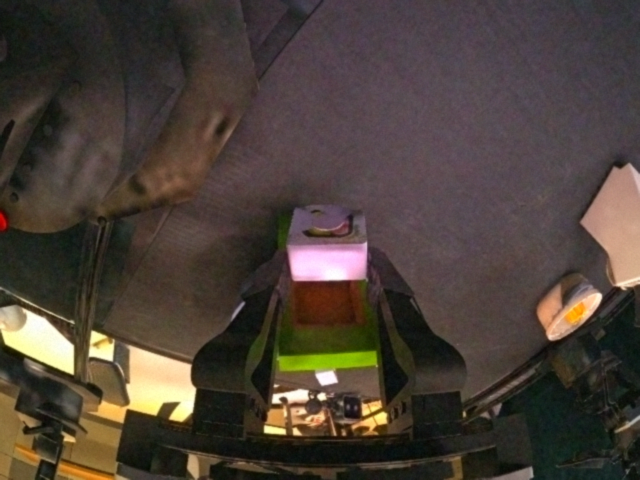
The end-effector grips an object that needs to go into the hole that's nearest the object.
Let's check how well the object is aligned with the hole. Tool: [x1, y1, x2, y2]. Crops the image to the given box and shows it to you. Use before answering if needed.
[250, 180, 420, 350]
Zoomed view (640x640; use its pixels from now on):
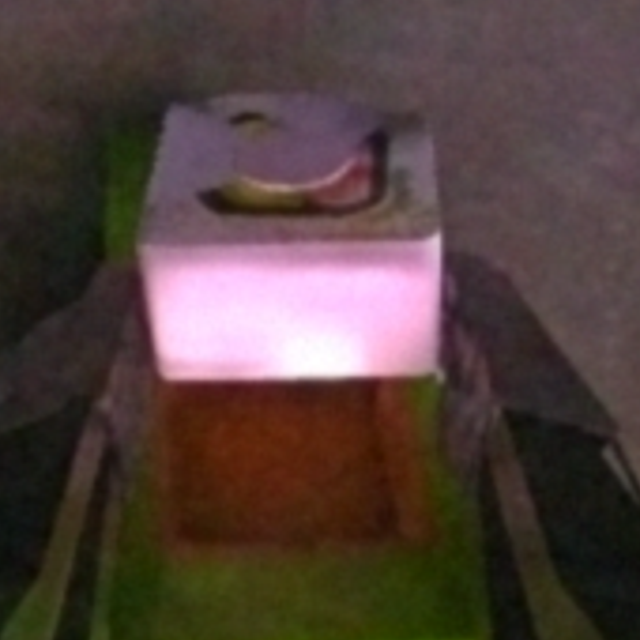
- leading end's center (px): [301, 288]
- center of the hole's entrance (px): [287, 440]
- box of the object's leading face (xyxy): [156, 208, 438, 382]
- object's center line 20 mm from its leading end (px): [293, 170]
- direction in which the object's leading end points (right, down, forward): [0.07, 0.82, 0.57]
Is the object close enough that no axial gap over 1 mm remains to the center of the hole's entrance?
no
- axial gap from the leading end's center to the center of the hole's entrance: 33.1 mm
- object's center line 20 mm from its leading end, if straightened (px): [315, 176]
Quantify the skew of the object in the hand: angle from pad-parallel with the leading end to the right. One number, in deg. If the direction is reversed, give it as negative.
5
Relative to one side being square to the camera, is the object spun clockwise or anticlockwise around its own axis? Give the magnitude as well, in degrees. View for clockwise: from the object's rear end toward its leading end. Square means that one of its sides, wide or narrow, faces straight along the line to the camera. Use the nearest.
clockwise, 5 deg
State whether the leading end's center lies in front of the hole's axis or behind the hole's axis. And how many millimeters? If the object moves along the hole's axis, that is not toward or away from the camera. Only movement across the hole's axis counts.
in front, 0.1 mm
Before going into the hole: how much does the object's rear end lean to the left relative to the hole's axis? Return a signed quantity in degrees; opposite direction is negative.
9
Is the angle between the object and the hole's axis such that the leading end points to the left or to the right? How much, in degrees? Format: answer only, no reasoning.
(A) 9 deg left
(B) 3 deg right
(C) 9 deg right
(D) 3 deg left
C
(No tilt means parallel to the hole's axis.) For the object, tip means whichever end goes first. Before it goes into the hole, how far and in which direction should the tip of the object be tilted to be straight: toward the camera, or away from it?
3° away from the camera
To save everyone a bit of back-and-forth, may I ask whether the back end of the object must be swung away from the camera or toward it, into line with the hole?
Toward
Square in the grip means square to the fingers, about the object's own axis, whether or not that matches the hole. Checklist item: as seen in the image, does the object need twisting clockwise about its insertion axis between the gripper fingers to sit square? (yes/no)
No
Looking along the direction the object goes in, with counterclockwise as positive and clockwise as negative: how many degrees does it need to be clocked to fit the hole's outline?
9°
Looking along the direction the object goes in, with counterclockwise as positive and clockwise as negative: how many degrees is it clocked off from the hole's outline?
-9°
